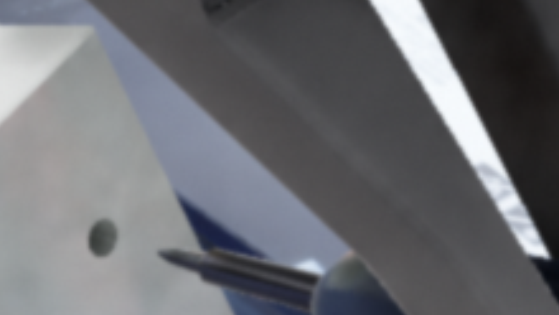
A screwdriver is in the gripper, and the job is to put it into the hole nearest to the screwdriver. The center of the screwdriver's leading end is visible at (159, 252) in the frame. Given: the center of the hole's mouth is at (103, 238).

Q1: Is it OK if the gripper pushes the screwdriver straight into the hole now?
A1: Yes. It's lined up and straight, so slide it straight in.
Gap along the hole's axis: 12.4 mm
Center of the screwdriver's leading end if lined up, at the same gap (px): (159, 252)
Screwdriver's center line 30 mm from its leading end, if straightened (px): (331, 295)
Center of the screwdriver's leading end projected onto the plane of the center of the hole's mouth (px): (102, 238)
